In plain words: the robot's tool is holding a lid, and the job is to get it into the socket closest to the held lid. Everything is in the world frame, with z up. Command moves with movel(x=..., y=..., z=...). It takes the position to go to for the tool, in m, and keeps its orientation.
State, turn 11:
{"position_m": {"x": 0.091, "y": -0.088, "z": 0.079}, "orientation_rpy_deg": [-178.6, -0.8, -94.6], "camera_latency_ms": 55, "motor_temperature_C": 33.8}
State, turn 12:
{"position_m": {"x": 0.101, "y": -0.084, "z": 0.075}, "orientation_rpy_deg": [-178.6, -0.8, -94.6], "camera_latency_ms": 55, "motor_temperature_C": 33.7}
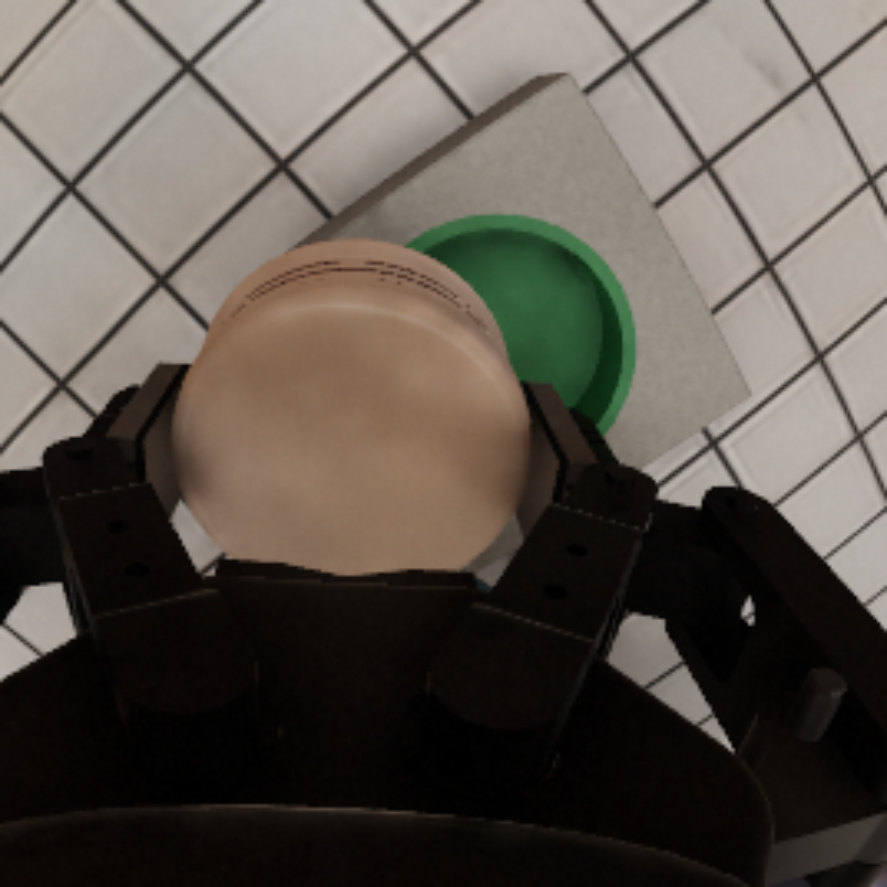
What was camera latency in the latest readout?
55 ms
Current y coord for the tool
-0.084
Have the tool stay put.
movel(x=0.101, y=-0.084, z=0.075)
